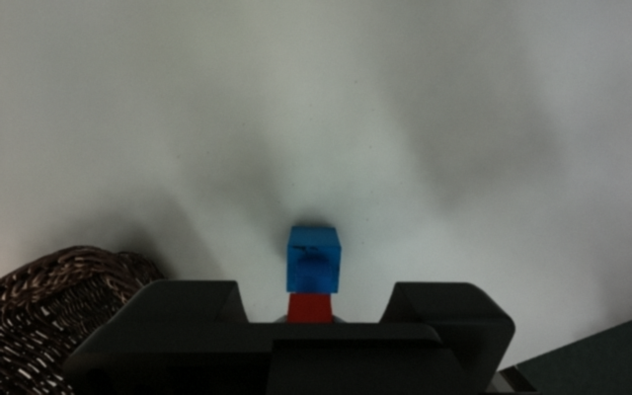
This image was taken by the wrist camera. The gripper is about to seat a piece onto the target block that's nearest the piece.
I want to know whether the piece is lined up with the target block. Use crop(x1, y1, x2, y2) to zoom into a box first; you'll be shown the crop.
crop(260, 240, 360, 340)
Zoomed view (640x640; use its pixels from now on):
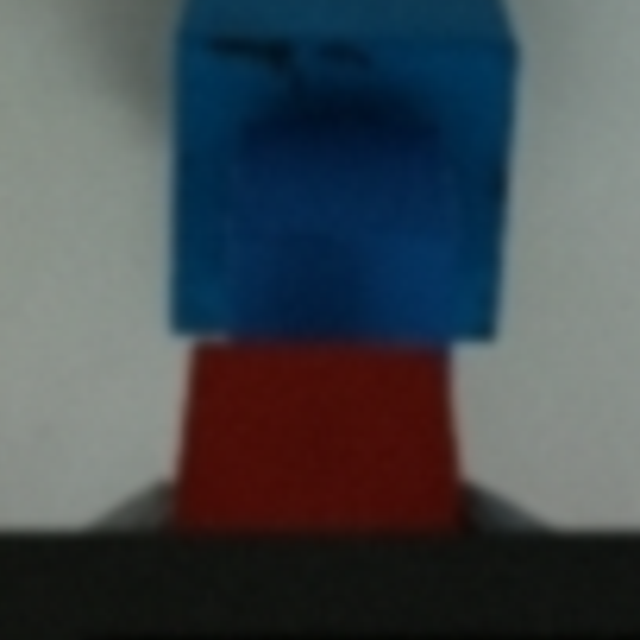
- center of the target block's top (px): (341,340)
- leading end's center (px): (313,445)
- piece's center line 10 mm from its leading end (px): (312,519)
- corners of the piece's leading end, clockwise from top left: (192,335), (446,343), (426,548), (185,542)
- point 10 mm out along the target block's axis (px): (341,395)
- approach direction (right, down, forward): [-0.02, -0.23, 0.97]
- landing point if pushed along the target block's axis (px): (314,338)
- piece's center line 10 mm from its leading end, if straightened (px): (311,514)
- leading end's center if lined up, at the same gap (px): (342,447)

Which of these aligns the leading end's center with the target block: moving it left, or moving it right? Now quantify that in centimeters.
right, 0.34 cm

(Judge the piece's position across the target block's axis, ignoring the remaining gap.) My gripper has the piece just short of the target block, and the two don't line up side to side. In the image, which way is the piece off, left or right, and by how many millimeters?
Left, 3.4 mm

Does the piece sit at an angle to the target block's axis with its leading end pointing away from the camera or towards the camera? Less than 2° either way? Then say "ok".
towards

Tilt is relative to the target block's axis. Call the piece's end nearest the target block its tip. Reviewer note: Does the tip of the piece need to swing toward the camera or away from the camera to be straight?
The tip needs to swing 4° away from the camera.

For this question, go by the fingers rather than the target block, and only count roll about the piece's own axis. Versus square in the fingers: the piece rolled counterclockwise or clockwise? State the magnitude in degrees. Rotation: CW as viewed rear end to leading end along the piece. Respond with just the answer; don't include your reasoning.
clockwise, 2°

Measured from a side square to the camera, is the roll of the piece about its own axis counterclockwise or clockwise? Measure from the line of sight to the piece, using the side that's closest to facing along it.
clockwise
